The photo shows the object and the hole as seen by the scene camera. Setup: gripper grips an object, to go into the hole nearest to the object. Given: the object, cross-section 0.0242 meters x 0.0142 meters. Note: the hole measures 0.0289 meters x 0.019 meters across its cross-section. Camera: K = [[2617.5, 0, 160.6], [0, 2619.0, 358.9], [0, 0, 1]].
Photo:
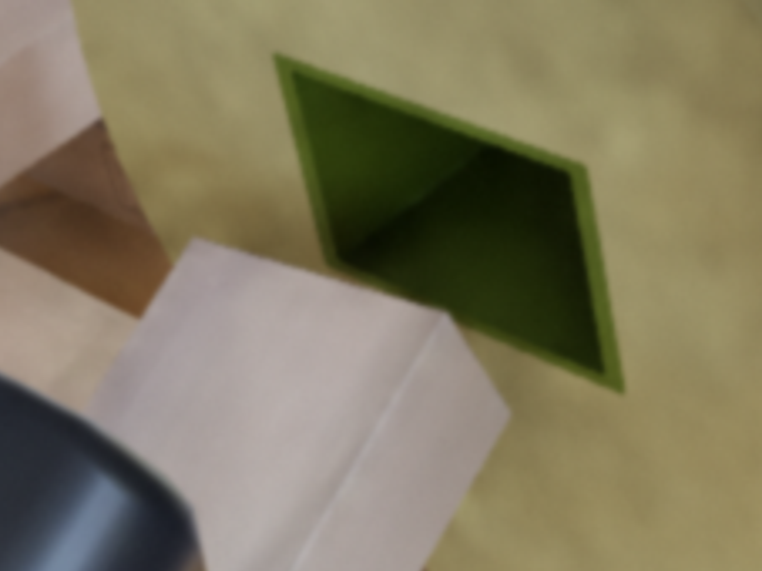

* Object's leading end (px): (351, 322)
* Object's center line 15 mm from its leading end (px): (252, 486)
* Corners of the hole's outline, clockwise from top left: (290, 69), (569, 172), (605, 376), (337, 260)
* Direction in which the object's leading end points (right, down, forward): [0.51, -0.81, 0.28]
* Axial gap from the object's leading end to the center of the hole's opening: 11 mm
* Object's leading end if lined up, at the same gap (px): (346, 296)
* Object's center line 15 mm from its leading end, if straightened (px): (210, 433)
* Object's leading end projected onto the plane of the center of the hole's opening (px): (449, 245)
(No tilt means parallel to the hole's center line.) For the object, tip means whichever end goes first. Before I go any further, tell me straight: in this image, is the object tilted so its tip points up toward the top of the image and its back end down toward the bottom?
Yes
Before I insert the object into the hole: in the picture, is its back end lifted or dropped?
Dropped
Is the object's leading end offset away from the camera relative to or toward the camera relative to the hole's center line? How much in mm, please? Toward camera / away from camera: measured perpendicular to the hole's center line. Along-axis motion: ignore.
Away, 2 mm
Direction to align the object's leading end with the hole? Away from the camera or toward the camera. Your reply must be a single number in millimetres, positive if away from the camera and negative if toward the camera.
-2
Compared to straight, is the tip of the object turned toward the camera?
Yes
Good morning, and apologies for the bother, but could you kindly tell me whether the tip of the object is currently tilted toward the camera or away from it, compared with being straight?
Toward
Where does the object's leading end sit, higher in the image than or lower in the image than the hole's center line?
Lower
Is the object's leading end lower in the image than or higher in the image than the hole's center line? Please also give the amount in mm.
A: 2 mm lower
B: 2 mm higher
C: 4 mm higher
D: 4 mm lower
A
